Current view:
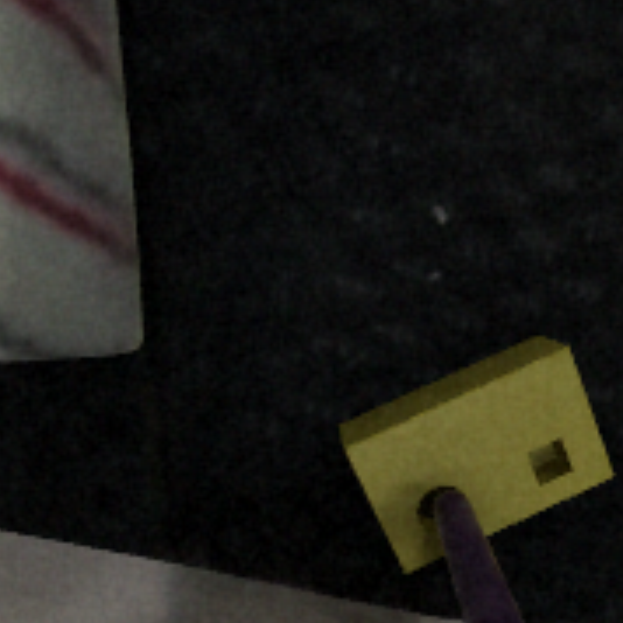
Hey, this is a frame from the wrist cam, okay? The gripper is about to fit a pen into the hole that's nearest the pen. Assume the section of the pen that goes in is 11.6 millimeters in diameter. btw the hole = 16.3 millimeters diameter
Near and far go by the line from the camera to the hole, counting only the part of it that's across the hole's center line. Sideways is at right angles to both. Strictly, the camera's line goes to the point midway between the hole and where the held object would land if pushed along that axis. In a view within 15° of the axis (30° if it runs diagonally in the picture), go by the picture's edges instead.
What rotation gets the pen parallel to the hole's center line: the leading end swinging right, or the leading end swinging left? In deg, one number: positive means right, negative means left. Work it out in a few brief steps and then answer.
Leading end at (451, 505)
50 mm back along its center line: (476, 581)
If it were straight, that would be at (490, 573)
The difference has a component of 15.6 px left
At about 4.32 px/mm, that's 15.6 / 4.32 = 3.6 mm
Its rear end leans asin(3.6 / 50) = 4° that way, so its leading end points right
=> -4

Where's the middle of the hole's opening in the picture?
(444, 511)

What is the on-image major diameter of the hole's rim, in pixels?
55

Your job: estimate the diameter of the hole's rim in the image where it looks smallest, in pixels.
50

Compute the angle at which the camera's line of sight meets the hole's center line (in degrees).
22

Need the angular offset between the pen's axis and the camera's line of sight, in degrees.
22

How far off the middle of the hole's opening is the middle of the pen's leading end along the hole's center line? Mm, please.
Hard to tell from this far: probably 0 to 5 mm. A closer look would settle it.

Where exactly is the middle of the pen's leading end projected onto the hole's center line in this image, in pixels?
(444, 513)
